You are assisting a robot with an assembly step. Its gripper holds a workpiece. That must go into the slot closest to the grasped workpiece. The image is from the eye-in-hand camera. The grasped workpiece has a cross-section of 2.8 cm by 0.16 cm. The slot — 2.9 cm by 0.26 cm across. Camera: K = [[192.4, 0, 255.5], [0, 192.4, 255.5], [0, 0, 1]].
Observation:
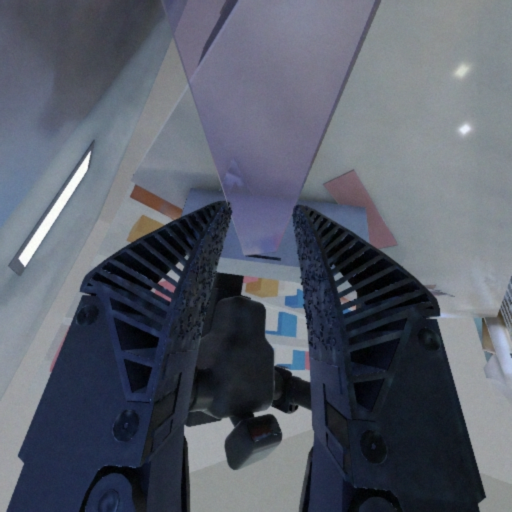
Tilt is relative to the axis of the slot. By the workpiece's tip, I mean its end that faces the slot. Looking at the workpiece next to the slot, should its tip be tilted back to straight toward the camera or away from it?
Its tip should be tilted back toward the camera.

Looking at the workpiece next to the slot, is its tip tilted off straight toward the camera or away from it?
Its tip is tilted off away from the camera.

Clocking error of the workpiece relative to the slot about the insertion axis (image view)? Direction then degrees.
CCW 14.6 deg

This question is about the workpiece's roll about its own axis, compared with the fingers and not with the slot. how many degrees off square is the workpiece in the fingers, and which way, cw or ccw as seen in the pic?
10.6° ccw

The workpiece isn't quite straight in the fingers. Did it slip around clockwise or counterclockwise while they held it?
It slipped around counterclockwise, 10.6 degrees.

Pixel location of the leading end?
(260, 253)

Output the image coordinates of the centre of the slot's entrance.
(262, 257)

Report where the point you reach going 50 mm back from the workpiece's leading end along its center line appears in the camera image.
(261, 236)

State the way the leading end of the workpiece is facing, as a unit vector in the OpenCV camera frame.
[0.01, 0.21, 0.98]

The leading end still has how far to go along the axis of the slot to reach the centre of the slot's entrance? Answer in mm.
11 mm

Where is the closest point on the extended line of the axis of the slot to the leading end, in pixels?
(263, 252)

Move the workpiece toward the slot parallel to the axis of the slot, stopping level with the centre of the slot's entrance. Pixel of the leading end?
(259, 258)
